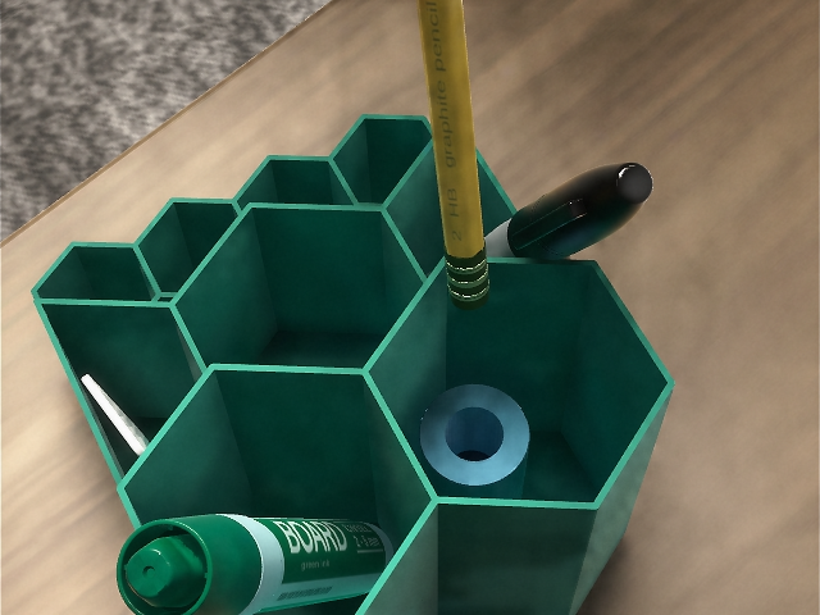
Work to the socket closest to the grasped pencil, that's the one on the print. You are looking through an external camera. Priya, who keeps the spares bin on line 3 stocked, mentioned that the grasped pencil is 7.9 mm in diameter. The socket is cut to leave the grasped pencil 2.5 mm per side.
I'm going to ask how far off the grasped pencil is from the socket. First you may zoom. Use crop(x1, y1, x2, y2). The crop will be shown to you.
crop(250, 130, 640, 520)
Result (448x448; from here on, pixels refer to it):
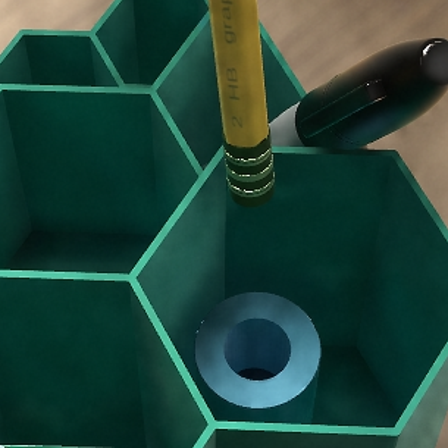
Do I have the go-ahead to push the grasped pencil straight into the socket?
Not yet. Swing the grasped pencil's back end 6° right and 14° toward the camera, pivoting on its lower end. Shift the grasped pencil 2 mm right and 7 mm toward the camera. Then guide it straight in.
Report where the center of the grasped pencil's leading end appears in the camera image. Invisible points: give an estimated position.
(252, 191)
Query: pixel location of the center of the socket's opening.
(257, 349)
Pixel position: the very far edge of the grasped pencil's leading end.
(253, 173)
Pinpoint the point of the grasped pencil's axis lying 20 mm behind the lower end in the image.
(243, 108)
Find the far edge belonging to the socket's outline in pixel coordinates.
(258, 318)
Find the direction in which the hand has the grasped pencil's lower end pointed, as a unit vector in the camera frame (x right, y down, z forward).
[0.10, 0.65, 0.75]
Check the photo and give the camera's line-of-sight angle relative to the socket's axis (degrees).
23
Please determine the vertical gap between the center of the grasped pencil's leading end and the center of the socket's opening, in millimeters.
53
